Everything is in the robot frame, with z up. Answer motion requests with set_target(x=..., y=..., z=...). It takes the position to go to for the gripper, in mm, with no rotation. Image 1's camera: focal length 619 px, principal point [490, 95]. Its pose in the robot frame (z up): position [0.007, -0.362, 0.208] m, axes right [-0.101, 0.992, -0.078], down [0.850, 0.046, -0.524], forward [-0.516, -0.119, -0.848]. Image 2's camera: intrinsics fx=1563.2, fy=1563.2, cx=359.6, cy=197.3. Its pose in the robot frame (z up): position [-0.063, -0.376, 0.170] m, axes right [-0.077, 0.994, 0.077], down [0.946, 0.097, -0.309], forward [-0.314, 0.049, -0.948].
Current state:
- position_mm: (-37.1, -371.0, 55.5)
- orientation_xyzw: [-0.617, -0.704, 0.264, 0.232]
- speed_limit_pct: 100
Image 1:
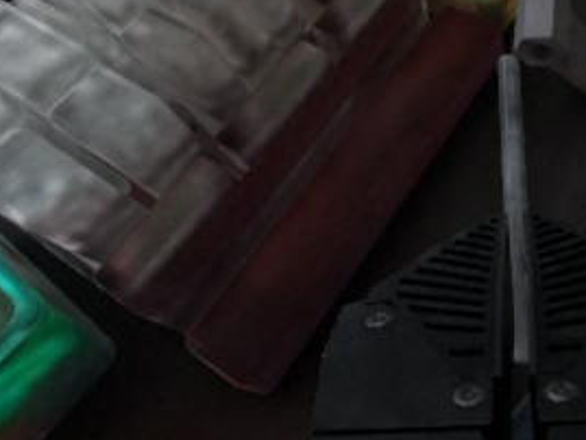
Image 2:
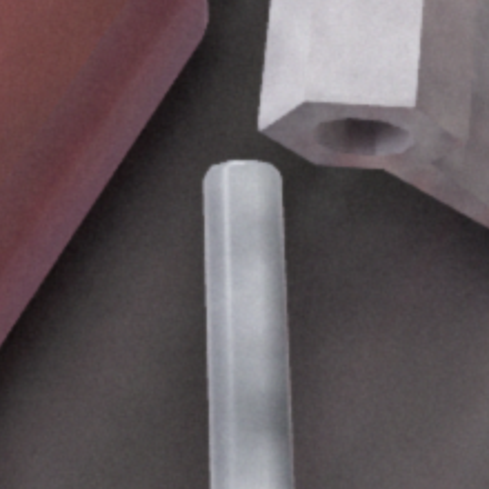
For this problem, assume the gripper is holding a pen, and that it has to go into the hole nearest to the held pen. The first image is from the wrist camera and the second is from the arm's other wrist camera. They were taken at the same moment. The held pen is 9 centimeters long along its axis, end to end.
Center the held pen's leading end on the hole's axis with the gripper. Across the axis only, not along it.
set_target(x=-37.1, y=-361.1, z=53.0)

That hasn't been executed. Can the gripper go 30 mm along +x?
set_target(x=-7.1, y=-371.0, z=55.5)
